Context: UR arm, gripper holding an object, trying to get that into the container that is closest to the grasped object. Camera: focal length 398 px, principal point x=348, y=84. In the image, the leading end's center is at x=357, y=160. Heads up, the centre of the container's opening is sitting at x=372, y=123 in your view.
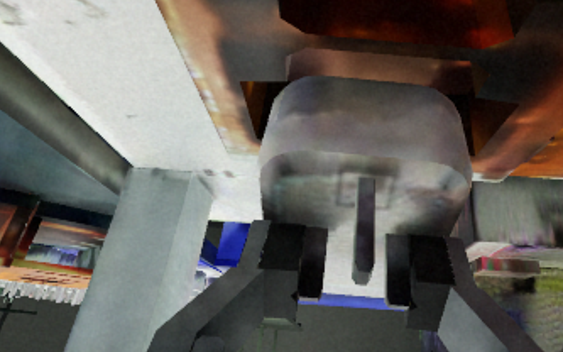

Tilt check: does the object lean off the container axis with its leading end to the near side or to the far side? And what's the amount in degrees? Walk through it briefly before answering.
If it were straight, the object would be seen about 68° from end-on
It's seen about 51° from end-on
Its rear end leans 68 - 51 = 17° to the near side, so its leading end points to the far side
Answer: Far side, 17°
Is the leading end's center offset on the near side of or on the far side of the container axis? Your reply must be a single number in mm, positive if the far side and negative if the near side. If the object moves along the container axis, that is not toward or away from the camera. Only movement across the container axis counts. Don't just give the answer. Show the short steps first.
Leading end at x=357, y=160, container at x=372, y=123
Gap along the axis ≈ 15.4 mm
Pushed straight in, it lands at x=359, y=121
Its miss has a component of 1.7 px to the near side
Scale that way ≈ 1.26 px/mm
Offset = 1.7 / 1.26 = 1.3 mm
Answer: -1.3
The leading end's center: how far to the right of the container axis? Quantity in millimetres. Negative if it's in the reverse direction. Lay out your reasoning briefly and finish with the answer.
Leading end at x=357, y=160, container at x=372, y=123
Gap along the axis ≈ 15.4 mm
Pushed straight in, it lands at x=359, y=121
Its miss has a component of 12.5 px left
Scale that way ≈ 2.69 px/mm
Offset = 12.5 / 2.69 = 4.6 mm
Answer: -4.6
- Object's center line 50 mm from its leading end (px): x=351, y=316
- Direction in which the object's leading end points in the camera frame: [0.05, -0.64, 0.76]
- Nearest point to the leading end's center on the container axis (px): x=371, y=162
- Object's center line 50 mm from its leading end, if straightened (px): x=350, y=328
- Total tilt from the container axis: 17°
